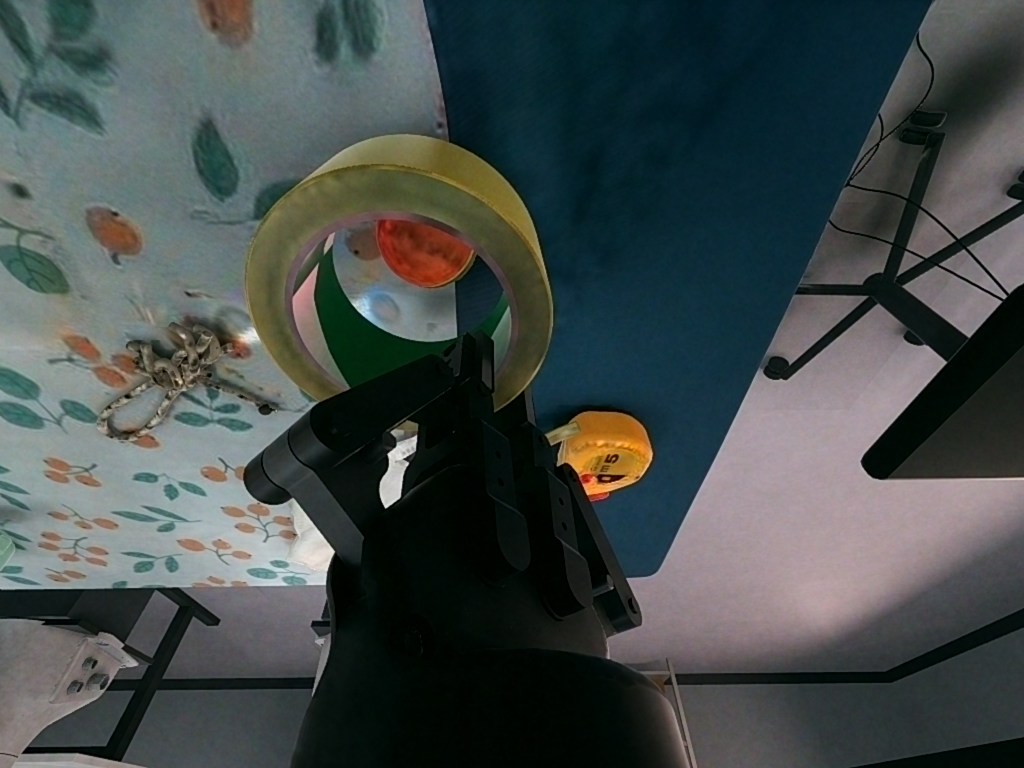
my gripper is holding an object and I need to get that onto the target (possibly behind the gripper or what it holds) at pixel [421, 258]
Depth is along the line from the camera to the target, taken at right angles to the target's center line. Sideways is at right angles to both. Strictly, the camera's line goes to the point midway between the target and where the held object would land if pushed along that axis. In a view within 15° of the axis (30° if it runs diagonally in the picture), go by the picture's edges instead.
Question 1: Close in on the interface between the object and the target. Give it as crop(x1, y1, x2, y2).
crop(210, 80, 630, 500)
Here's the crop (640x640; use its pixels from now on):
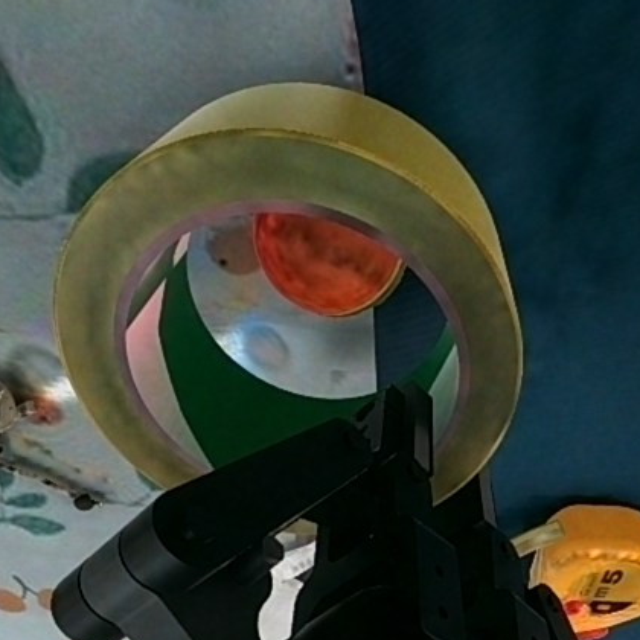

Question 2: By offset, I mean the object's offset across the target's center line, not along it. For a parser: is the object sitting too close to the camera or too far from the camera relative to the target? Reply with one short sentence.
It is too far from the camera.

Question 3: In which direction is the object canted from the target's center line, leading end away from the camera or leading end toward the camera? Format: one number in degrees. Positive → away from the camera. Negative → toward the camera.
+4

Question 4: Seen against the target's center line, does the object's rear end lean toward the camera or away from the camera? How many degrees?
4° toward
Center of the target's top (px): (321, 272)
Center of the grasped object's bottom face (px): (322, 289)
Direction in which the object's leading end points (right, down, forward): [-0.04, -0.63, 0.78]
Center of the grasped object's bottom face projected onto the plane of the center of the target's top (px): (325, 279)
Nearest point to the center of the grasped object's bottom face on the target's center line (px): (318, 282)
